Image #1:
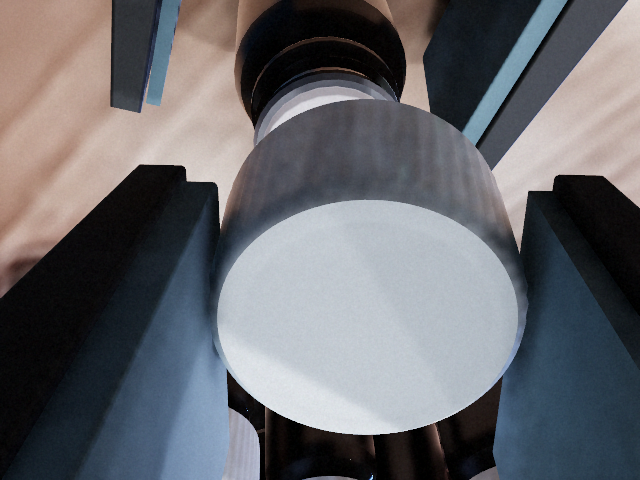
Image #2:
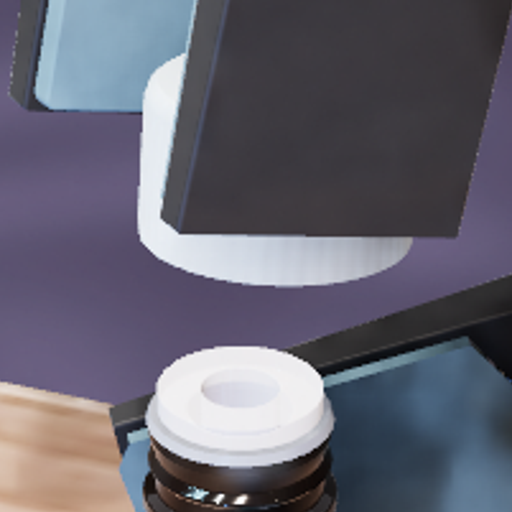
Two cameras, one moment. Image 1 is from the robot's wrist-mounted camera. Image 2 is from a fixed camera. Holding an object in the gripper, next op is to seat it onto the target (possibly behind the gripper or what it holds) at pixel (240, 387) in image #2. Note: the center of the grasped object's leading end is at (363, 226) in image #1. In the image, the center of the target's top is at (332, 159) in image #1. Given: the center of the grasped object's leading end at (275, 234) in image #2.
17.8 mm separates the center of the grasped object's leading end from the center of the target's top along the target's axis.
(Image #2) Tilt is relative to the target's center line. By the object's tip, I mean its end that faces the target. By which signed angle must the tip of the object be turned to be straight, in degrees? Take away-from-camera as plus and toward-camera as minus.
+7°
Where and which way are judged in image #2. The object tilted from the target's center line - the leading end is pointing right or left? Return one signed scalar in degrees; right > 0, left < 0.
-2
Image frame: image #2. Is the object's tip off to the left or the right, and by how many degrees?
The left, 2°
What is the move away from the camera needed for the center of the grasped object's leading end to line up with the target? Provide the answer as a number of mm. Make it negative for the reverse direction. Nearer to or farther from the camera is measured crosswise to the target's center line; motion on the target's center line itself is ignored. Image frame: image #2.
0.2
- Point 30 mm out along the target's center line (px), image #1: (358, 335)
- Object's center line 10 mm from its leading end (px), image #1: (364, 286)
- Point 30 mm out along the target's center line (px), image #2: (241, 123)
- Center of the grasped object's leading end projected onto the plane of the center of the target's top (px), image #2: (274, 388)
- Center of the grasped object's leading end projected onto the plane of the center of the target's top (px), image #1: (347, 137)
